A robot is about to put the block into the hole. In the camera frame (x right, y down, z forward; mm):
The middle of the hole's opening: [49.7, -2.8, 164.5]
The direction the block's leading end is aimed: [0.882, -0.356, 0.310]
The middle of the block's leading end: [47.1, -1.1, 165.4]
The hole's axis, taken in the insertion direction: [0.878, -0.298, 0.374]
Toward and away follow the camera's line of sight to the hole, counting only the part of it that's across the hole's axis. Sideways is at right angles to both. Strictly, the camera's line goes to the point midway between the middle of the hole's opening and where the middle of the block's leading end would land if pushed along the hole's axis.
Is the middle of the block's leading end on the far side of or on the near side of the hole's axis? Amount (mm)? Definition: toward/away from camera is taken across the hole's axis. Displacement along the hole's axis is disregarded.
2 mm to the far side
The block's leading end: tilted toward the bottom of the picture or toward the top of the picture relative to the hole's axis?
up
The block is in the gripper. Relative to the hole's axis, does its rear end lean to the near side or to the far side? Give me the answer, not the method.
far side
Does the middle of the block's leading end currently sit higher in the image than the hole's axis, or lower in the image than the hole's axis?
lower
